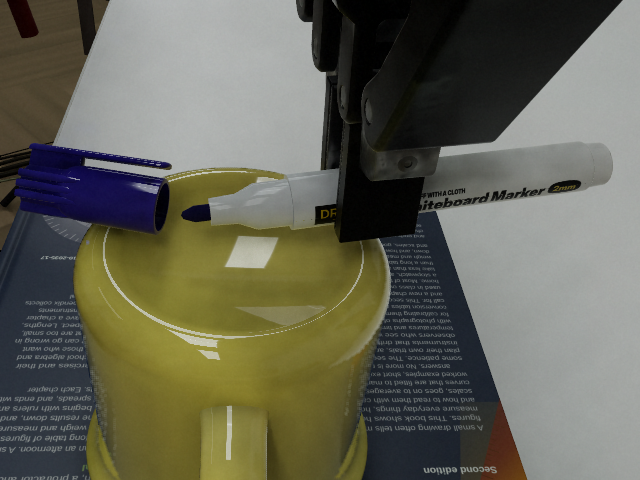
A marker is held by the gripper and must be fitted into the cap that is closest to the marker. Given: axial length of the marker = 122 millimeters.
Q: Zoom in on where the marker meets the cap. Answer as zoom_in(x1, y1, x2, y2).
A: zoom_in(100, 130, 270, 300)
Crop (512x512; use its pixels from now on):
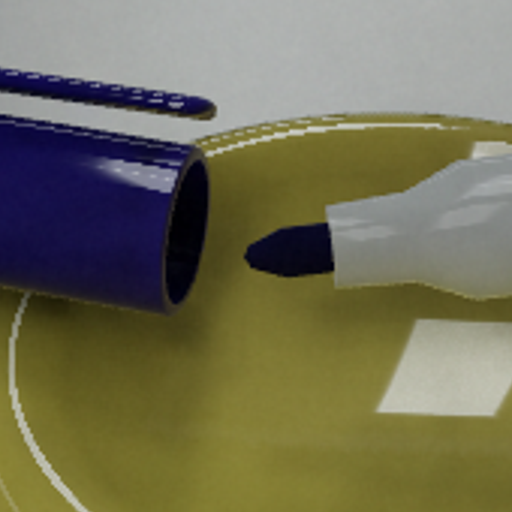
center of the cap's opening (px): (187, 232)
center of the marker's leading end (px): (243, 257)
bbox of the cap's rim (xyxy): [165, 160, 207, 304]
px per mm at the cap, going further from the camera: 2.7
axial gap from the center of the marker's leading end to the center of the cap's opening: 7.2 mm
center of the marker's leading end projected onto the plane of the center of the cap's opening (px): (161, 243)

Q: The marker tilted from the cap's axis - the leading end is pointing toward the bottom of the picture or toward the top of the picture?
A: down

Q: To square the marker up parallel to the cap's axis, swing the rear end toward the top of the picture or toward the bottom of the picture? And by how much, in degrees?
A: 17° down

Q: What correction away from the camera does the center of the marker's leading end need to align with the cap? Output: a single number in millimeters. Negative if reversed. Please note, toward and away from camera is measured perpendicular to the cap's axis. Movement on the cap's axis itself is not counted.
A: 8.4

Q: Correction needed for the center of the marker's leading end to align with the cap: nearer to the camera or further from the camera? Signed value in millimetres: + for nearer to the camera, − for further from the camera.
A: -8.4

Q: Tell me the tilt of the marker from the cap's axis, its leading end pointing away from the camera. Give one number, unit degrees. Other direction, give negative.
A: -13

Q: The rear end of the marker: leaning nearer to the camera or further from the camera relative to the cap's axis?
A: further

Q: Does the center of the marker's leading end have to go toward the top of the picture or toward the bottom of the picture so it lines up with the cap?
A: up

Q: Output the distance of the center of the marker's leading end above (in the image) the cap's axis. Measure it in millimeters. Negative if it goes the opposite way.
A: -1.4
